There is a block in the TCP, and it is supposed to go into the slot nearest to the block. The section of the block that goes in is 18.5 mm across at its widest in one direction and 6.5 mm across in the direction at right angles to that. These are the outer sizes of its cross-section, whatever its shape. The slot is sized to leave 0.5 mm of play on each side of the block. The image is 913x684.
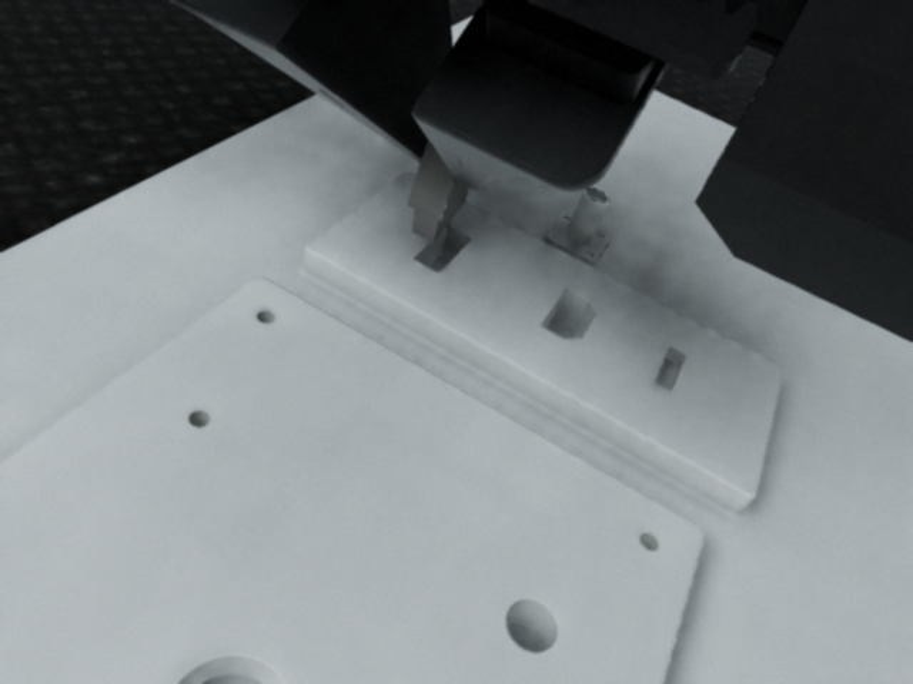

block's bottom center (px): [439, 215]
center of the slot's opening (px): [444, 248]
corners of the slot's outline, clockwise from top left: [413, 258], [448, 225], [472, 238], [439, 272]
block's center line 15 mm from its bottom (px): [447, 171]
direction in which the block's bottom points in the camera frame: [-0.15, 0.57, 0.80]
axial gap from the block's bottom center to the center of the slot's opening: 6 mm
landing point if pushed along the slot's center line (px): [434, 233]

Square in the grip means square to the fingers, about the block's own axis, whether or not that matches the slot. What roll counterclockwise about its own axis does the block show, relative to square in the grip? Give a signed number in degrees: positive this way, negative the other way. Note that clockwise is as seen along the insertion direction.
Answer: 2

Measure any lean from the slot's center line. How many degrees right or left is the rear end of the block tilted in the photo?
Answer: 4° left.

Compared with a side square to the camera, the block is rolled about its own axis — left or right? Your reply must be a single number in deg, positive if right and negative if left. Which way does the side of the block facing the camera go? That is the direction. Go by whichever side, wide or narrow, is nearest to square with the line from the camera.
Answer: -20

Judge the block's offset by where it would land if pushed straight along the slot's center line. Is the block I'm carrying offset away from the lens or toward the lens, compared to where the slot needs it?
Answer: It's offset away from the lens.

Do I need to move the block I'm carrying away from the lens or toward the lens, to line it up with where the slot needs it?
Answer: I need to move it toward the lens.

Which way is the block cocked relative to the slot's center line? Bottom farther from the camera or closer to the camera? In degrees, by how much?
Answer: farther, 11°
